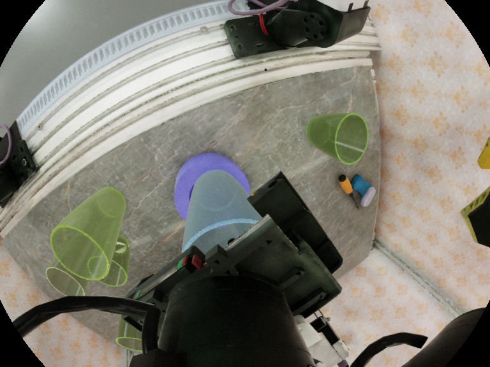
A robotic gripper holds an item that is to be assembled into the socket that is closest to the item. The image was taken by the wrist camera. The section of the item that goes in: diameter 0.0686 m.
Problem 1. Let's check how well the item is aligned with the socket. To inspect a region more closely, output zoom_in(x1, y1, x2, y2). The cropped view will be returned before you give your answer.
zoom_in(160, 100, 290, 230)
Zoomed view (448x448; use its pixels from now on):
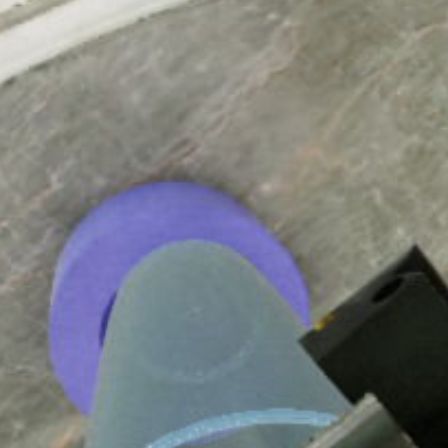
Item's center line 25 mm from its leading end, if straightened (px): (202, 339)
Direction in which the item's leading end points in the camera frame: [-0.24, -0.37, 0.90]

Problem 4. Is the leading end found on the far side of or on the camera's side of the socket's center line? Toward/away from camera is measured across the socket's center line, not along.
Camera's side

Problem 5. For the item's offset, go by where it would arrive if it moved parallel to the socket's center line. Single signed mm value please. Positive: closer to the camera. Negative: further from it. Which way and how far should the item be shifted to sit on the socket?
-10.7
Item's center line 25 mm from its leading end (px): (198, 340)
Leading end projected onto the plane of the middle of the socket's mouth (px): (190, 309)
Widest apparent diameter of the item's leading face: 154 px
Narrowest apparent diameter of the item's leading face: 140 px
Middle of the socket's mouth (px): (182, 337)

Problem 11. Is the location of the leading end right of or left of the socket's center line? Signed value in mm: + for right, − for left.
7.0

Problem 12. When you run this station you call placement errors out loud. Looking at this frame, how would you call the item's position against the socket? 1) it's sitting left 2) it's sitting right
2
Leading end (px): (191, 313)
